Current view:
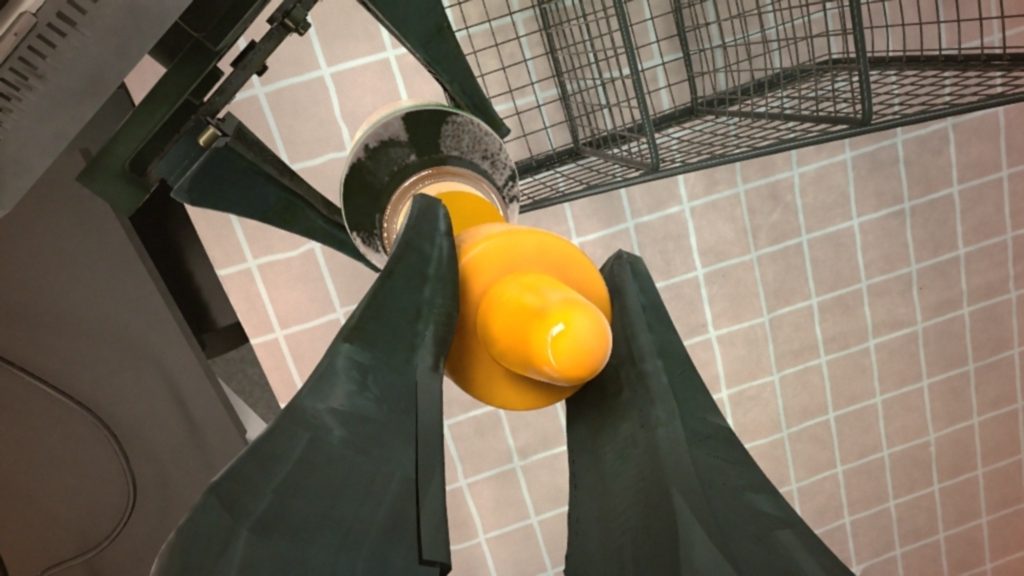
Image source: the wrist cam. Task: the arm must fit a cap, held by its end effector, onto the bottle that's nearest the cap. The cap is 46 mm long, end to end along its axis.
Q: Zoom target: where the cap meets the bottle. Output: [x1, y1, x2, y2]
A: [300, 90, 730, 520]
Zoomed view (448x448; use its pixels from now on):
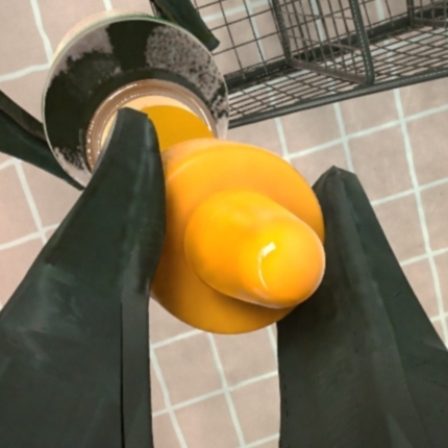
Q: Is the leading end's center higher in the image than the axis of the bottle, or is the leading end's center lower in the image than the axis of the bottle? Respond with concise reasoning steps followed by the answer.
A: Leading end at (207, 227), bottle at (162, 163)
Gap along the axis ≈ 33.9 mm
Pushed straight on, it lands at (182, 182)
Its miss has a component of 20.3 px toward the bottom of the picture
Scale that way ≈ 4.47 px/mm
Offset = 20.3 / 4.47 = 4.5 mm
=> lower
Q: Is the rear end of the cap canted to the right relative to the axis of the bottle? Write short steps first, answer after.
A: Leading end at (207, 227)
30 mm back along its center line: (253, 250)
If it were straight, that would be at (242, 289)
The difference has a component of 11.6 px to the right
At about 6.95 px/mm, that's 11.6 / 6.95 = 1.7 mm
Its rear end leans asin(1.7 / 30) = 3° that way, so its leading end points to the left
=> yes
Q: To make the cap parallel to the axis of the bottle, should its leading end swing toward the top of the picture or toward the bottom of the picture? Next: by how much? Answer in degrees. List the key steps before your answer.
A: Leading end at (207, 227)
30 mm back along its center line: (253, 250)
If it were straight, that would be at (242, 289)
The difference has a component of 36.3 px toward the top of the picture
At about 6.68 px/mm, that's 36.3 / 6.68 = 5.4 mm
Its rear end leans asin(5.4 / 30) = 10° that way, so its leading end points toward the bottom of the picture
=> 10° up
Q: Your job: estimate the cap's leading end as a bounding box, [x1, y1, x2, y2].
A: [118, 138, 292, 315]
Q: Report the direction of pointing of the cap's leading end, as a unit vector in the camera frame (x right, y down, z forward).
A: [-0.23, -0.08, 0.97]
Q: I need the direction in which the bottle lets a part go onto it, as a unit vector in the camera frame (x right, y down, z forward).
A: [-0.18, -0.26, 0.95]
